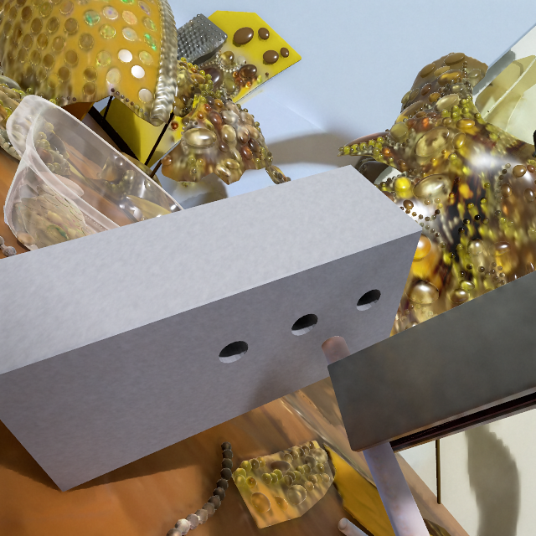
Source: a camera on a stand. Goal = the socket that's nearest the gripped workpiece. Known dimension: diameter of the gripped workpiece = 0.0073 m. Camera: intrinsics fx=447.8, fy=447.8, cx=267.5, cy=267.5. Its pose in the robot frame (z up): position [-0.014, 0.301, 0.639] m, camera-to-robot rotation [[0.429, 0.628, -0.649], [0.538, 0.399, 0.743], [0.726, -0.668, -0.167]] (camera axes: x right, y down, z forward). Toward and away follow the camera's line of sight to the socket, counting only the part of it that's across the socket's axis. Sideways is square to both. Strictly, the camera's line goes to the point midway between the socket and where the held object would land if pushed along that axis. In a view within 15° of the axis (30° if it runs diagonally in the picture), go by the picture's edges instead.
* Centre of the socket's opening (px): (304, 324)
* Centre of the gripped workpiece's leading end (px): (332, 342)
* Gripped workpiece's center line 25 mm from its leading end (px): (365, 422)
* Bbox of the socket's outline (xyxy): [291, 313, 317, 335]
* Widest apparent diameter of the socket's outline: 30 px
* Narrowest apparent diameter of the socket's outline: 16 px
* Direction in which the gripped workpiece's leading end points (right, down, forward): [-0.27, -0.75, 0.60]
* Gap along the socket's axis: 8.3 mm
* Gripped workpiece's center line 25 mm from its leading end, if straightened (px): (382, 412)
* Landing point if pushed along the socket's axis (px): (318, 322)

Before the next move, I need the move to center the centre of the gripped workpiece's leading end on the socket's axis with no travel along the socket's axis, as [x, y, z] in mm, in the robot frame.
[0.0, -3.9, -3.1]

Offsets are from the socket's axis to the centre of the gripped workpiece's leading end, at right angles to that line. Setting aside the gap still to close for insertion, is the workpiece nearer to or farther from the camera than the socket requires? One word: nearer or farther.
farther

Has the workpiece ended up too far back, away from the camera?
Yes

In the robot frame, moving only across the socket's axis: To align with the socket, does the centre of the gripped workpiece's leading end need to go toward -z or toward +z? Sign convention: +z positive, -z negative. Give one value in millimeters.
-3.1

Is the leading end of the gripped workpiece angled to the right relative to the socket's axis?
Yes

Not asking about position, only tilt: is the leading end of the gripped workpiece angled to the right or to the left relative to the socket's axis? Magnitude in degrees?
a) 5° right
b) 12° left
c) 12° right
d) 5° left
c

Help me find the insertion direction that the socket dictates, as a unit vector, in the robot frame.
[-1.00, 0.00, 0.00]

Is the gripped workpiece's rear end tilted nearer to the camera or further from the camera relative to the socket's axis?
Further

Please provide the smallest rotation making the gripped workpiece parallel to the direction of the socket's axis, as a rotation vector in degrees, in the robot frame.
[0, -12, 0]
